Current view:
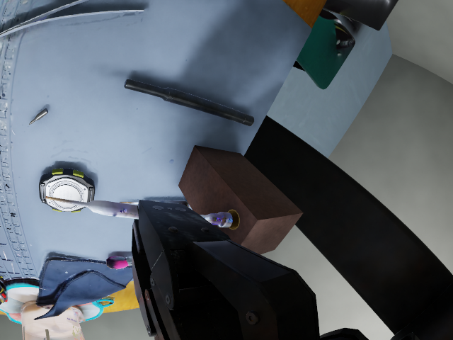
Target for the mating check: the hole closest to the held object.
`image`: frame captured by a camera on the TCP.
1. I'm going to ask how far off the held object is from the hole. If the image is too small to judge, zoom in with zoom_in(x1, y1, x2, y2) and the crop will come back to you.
zoom_in(170, 170, 270, 270)
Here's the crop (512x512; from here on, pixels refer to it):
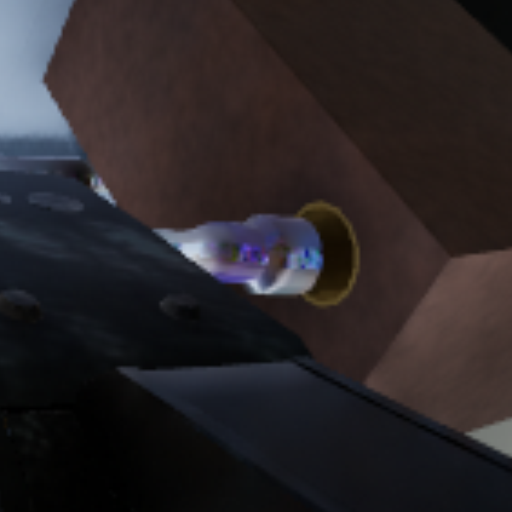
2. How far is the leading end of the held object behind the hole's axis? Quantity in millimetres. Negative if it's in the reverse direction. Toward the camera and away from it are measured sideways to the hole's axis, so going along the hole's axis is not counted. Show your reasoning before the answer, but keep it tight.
Leading end at (296, 256), hole at (320, 254)
Gap along the axis ≈ 2.5 mm
Pushed straight in, it lands at (310, 255)
Its miss has a component of 10.3 px away from the viewer
Scale that way ≈ 5.01 px/mm
Offset = 10.3 / 5.01 = 2.1 mm
Answer: 2.1
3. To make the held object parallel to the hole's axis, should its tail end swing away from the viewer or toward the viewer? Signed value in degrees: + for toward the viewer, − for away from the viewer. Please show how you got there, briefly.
Leading end at (296, 256)
10 mm back along its center line: (236, 253)
If it were straight, that would be at (238, 262)
The difference has a component of 1.2 px away from the viewer
At about 4.84 px/mm, that's 1.2 / 4.84 = 0.2 mm
Its tail end leans asin(0.2 / 10) = 1° that way, so its leading end points toward the viewer
Answer: 1
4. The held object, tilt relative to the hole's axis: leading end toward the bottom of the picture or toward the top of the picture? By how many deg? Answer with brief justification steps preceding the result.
Leading end at (296, 256)
10 mm back along its center line: (236, 253)
If it were straight, that would be at (238, 262)
The difference has a component of 9.1 px toward the top of the picture
At about 7.74 px/mm, that's 9.1 / 7.74 = 1.2 mm
Its tail end leans asin(1.2 / 10) = 7° that way, so its leading end points toward the bottom of the picture
Answer: Down, 7°
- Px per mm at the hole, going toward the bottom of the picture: 7.4
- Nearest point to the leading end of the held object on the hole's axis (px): (306, 255)
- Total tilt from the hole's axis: 7°
